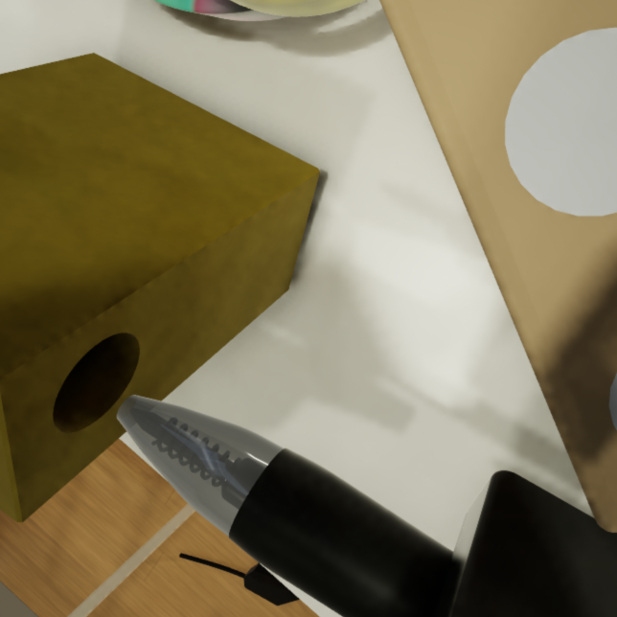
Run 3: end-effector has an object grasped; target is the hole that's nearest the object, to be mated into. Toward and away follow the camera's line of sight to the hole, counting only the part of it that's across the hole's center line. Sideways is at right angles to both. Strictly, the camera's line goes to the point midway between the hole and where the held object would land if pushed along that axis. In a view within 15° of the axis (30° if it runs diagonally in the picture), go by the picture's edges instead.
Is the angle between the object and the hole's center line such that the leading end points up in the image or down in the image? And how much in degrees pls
1 deg down

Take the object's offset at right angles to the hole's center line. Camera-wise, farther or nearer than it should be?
Nearer

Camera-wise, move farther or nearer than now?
Farther

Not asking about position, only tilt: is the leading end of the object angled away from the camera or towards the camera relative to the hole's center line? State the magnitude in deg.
1 deg towards
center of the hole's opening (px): (99, 382)
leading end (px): (126, 407)
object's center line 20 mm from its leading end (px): (276, 503)
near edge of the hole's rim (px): (74, 366)
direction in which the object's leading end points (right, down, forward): [-0.85, -0.49, 0.18]
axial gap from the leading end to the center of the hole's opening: 5.5 mm
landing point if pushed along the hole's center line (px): (89, 382)
